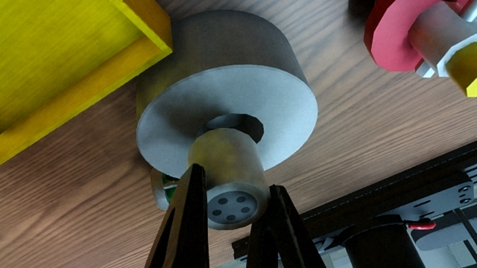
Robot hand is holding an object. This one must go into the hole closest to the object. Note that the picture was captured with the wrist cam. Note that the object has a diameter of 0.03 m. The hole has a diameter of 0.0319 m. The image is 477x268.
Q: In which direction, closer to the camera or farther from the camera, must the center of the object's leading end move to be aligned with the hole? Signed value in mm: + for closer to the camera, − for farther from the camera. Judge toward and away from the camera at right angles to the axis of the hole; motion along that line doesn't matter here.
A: -4.6
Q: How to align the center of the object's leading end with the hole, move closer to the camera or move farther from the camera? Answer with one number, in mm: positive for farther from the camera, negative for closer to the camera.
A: 4.6
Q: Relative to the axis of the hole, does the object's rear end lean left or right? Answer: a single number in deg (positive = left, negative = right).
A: 1
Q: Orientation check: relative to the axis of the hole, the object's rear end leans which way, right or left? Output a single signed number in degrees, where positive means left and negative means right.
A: 1
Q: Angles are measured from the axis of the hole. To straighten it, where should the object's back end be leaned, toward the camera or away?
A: It should be leaned away from the camera.
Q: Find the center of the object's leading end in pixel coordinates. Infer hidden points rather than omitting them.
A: (222, 152)
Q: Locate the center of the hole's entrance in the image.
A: (230, 136)
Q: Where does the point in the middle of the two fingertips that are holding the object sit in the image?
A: (234, 186)
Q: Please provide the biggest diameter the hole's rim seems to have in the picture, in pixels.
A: 69 px
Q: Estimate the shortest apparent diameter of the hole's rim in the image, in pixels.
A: 41 px
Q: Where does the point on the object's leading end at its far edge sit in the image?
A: (227, 175)
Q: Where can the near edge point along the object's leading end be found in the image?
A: (216, 126)
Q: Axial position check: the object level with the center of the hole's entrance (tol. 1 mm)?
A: no
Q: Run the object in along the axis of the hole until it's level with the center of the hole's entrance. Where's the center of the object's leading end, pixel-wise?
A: (218, 133)
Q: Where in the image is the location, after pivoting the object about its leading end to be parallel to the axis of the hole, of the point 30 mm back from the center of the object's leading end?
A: (234, 217)
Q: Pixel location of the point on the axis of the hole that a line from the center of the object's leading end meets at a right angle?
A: (234, 156)
